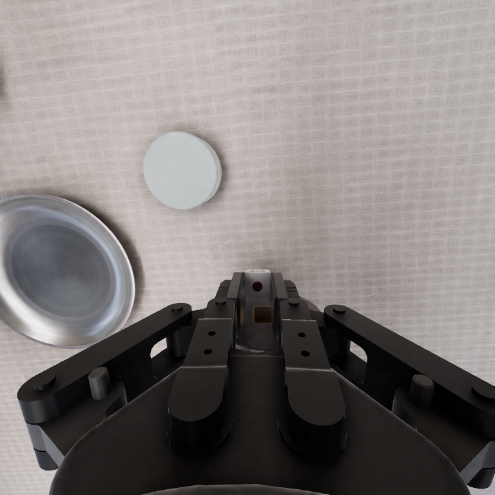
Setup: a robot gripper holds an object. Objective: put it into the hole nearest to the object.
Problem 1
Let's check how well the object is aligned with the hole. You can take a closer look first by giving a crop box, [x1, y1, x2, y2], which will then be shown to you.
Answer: [210, 240, 310, 340]
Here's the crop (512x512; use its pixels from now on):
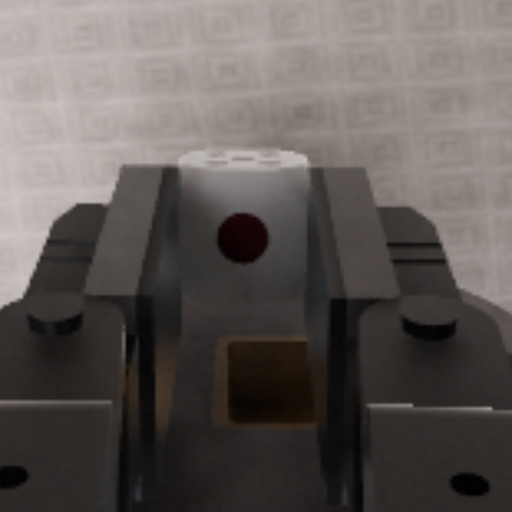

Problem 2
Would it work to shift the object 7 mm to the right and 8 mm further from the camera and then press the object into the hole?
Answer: No. That move goes the wrong way. Tilt the object's tail end 12° nearer to the camera, pivoting on its leading end. Shift the object 7 mm to the right and 8 mm nearer to the camera. Then slide it straight in.

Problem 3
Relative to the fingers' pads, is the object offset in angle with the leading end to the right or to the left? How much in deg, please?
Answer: 0°
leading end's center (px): (243, 287)
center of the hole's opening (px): (302, 379)
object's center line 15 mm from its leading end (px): (243, 170)
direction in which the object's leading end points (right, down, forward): [0.01, 1.00, 0.08]
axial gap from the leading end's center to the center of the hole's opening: 8 mm
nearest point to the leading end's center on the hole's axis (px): (302, 319)
